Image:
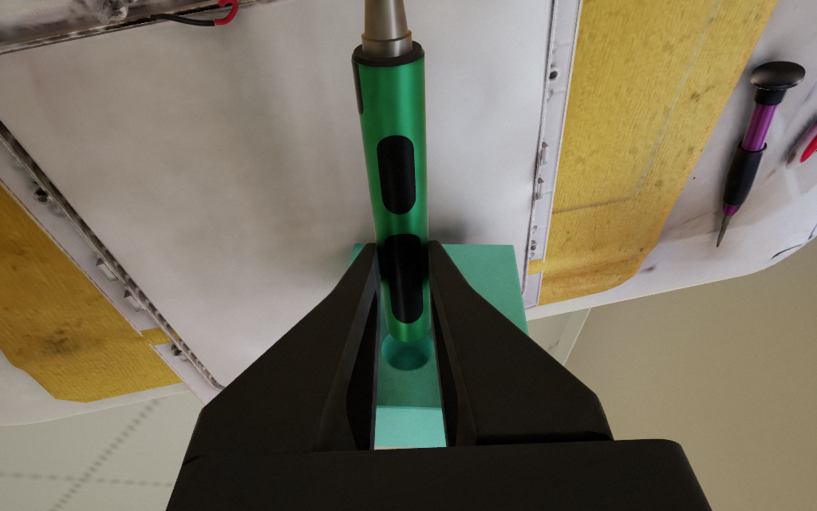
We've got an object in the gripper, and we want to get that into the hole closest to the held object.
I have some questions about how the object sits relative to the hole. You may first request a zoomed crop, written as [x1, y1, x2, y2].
[320, 200, 560, 440]
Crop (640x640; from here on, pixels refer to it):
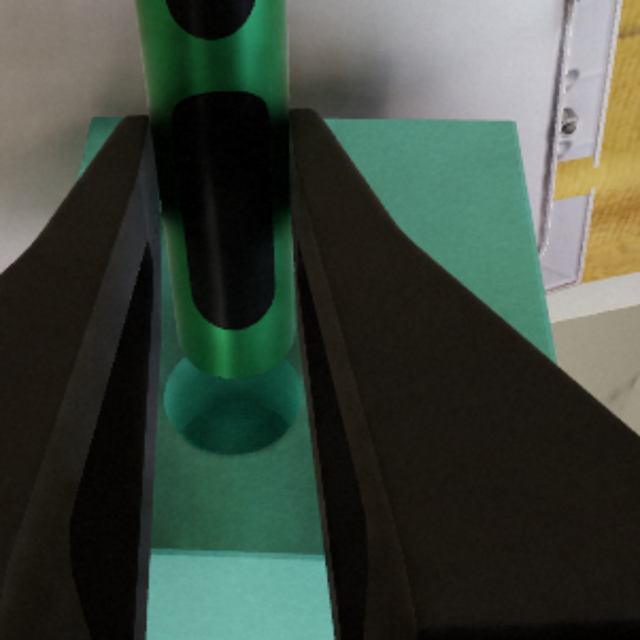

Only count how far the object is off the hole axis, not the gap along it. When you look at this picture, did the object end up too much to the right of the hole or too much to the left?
right

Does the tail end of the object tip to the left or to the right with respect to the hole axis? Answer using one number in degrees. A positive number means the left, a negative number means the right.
+0.3

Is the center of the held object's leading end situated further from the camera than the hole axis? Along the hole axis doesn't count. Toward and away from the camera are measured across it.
Yes

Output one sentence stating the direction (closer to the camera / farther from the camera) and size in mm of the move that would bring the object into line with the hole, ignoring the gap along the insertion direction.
Move it 4 mm closer to the camera.

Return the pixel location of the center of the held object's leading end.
(236, 334)

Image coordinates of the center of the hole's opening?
(232, 394)

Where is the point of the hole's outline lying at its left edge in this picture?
(163, 400)

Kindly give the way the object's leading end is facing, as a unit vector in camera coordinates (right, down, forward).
[0.05, 0.73, 0.68]

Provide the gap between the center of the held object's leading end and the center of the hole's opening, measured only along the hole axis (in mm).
9 mm

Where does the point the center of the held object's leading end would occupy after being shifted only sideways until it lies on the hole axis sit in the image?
(229, 356)

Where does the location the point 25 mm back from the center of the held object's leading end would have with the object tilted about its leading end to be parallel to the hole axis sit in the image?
(227, 208)

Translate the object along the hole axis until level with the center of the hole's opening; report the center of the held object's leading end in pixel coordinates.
(239, 372)
